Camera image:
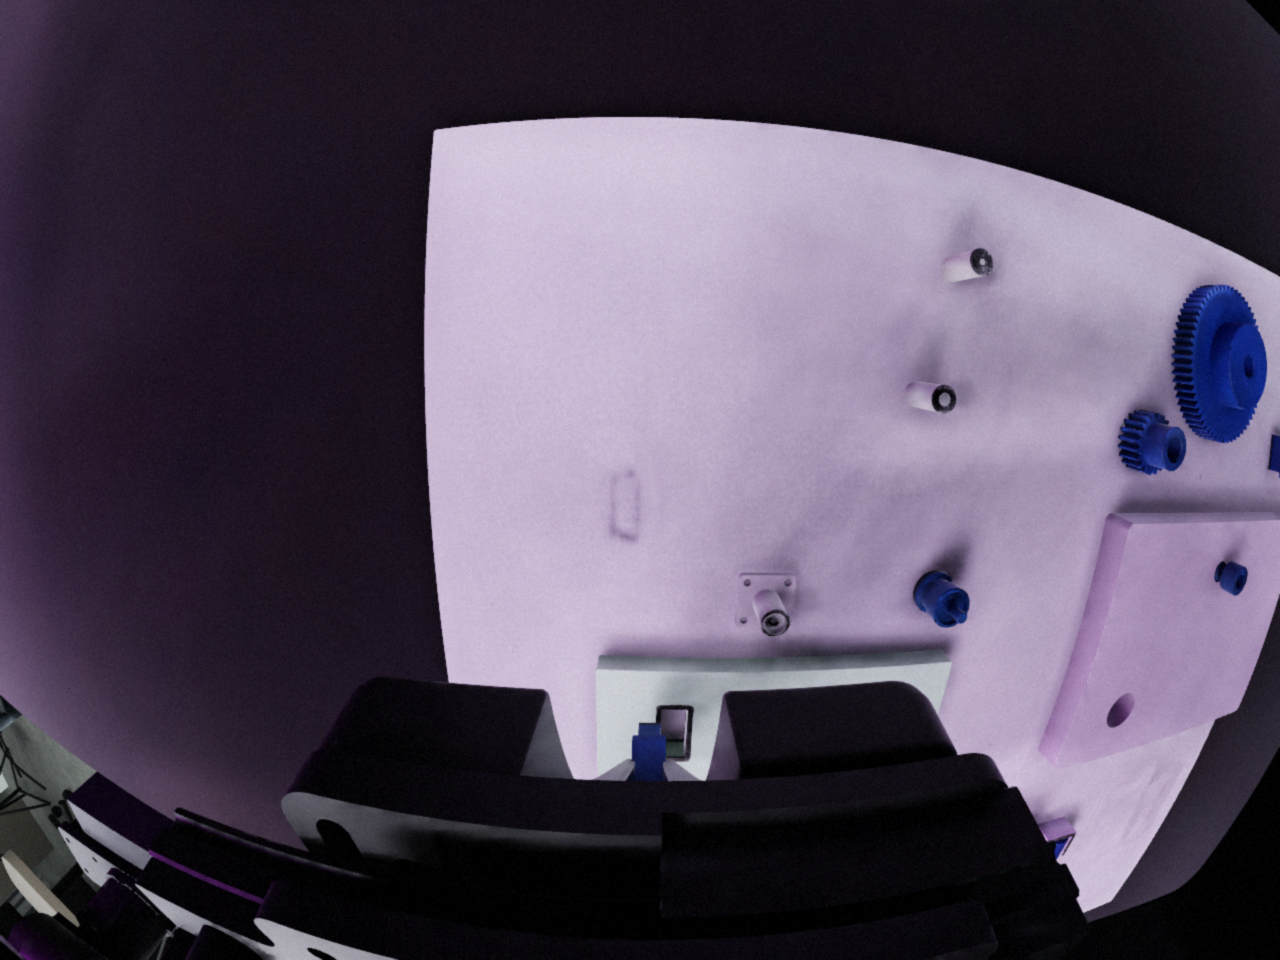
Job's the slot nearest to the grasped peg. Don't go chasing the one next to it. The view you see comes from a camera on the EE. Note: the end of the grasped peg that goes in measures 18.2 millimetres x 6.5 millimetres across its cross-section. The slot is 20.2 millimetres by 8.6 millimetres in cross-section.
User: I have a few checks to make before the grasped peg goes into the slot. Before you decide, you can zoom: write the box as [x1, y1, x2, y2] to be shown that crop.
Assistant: [580, 680, 720, 820]
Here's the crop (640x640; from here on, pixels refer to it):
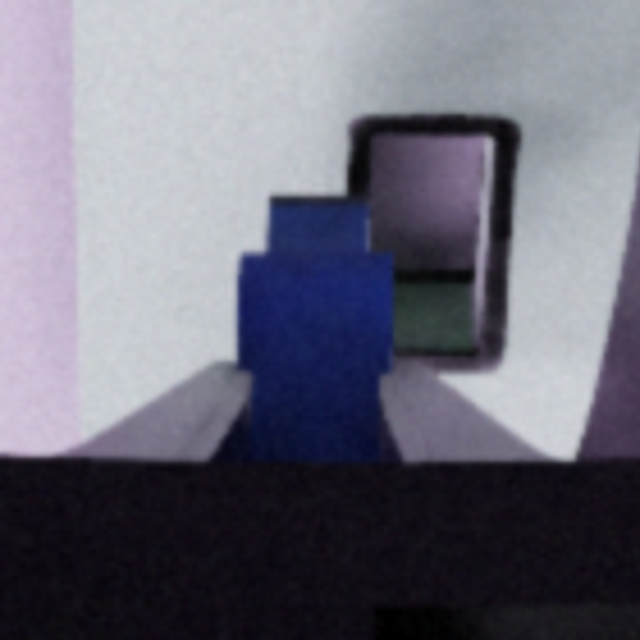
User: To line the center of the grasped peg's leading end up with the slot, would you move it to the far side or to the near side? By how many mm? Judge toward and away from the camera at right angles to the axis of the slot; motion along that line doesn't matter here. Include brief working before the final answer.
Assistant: Leading end at [320, 306], slot at [427, 249]
Gap along the axis ≈ 9.7 mm
Pushed straight in, it lands at [322, 220]
Its miss has a component of 30.5 px to the near side
Scale that way ≈ 11.09 px/mm
Offset = 30.5 / 11.09 = 2.8 mm
Final answer: 2.8 mm to the far side
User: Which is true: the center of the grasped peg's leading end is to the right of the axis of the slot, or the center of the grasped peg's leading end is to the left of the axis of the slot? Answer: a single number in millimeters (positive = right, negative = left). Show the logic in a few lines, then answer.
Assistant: Leading end at [320, 306], slot at [427, 249]
Gap along the axis ≈ 9.7 mm
Pushed straight in, it lands at [322, 220]
Its miss has a component of 104.4 px left
Scale that way ≈ 14.43 px/mm
Offset = 104.4 / 14.43 = 7.2 mm
Final answer: -7.2
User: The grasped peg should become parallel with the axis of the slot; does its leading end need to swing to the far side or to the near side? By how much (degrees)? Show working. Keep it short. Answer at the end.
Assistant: If it were straight, the grasped peg would be seen about 39° from end-on
It's seen about 36° from end-on
Its back end leans 39 - 36 = 3° to the near side, so its leading end points to the far side
Final answer: 3° to the near side
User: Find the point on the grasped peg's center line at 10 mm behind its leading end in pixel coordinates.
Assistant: [317, 395]
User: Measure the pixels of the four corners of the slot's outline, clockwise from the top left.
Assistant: [370, 133], [497, 135], [480, 357], [360, 355]
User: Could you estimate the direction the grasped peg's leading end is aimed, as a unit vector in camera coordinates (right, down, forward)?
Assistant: [0.03, -0.16, 0.99]
